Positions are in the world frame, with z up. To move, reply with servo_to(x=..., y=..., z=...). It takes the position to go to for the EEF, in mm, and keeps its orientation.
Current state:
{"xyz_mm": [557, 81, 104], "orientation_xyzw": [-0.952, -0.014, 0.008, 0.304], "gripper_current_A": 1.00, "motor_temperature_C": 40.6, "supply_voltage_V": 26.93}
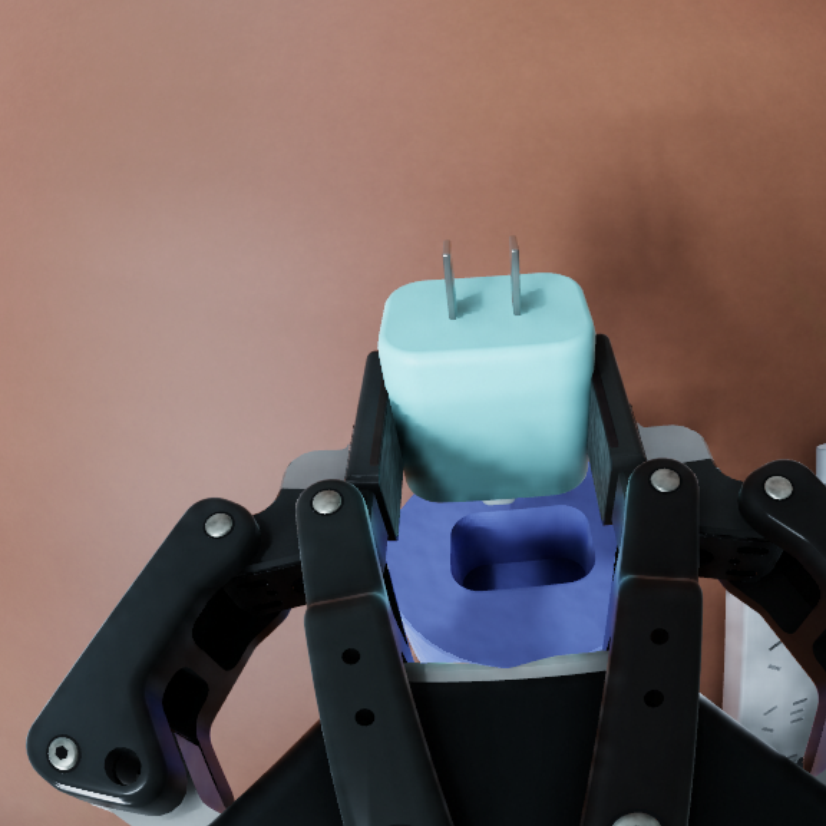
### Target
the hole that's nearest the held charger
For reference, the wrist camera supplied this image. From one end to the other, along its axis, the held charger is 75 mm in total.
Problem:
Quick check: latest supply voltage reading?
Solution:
26.93 V
